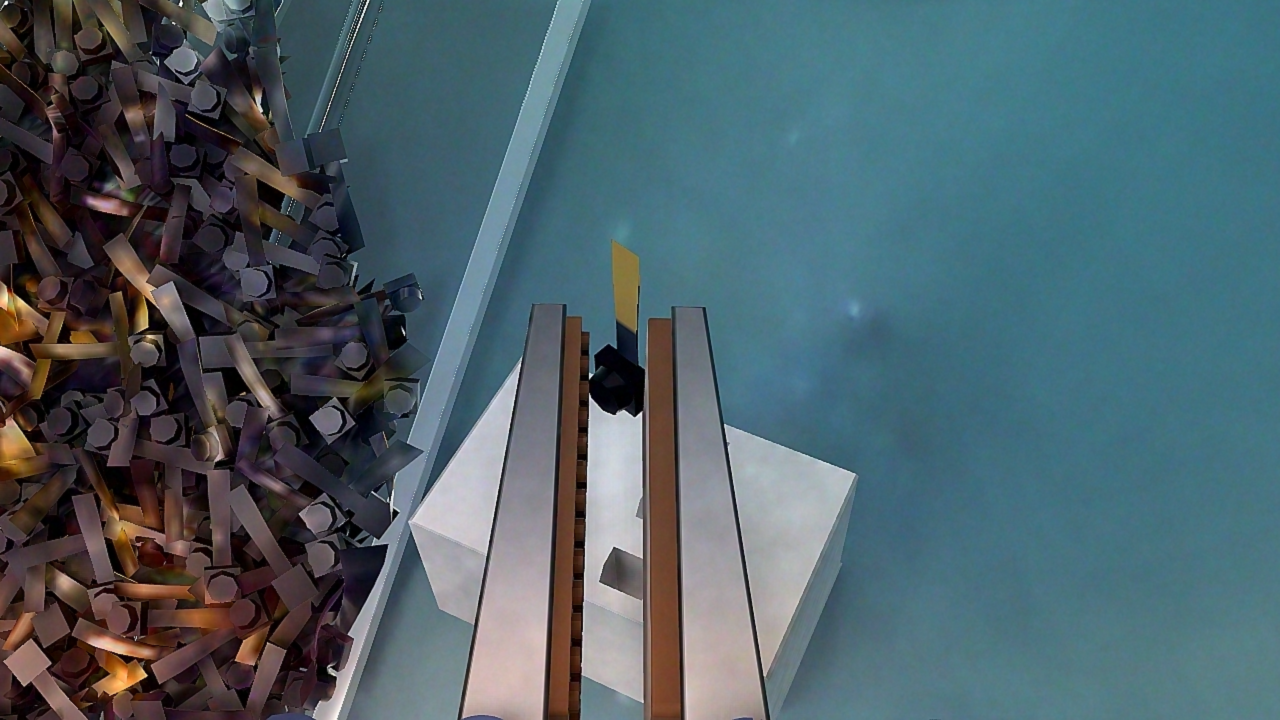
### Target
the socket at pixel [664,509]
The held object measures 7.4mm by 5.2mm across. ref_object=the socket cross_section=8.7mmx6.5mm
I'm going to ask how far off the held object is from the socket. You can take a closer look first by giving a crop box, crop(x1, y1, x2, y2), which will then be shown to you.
crop(490, 200, 890, 600)
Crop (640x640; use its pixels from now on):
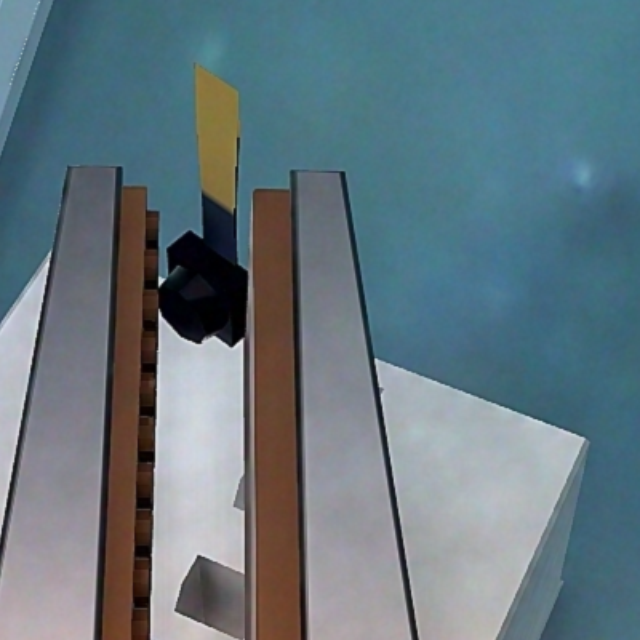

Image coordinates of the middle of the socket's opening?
[279, 494]

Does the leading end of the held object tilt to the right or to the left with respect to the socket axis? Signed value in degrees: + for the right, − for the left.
-1

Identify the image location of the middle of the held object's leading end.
[202, 323]

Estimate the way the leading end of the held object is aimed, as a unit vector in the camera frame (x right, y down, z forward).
[0.01, 0.64, 0.77]

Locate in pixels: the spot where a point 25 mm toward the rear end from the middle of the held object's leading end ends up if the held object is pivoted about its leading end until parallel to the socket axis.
[187, 132]

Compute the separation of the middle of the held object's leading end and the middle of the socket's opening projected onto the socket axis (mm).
32.5 mm

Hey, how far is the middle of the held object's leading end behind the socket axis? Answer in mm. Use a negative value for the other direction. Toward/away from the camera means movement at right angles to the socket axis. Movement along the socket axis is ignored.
-1.9

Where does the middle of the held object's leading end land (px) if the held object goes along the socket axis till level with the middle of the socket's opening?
[216, 513]

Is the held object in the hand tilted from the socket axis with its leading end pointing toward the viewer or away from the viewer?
toward

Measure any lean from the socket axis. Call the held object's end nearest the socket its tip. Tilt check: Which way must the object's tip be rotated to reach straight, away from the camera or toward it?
The tip must be rotated 2° away from the camera.

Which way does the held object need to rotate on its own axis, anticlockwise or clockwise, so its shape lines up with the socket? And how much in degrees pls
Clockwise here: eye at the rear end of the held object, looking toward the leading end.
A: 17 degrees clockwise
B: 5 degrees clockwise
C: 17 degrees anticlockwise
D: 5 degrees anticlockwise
C

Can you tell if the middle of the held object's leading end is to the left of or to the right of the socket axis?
left

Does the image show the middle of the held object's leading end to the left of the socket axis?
yes

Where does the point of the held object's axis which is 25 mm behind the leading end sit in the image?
[194, 124]

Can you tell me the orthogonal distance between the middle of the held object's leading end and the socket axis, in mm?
6.8 mm
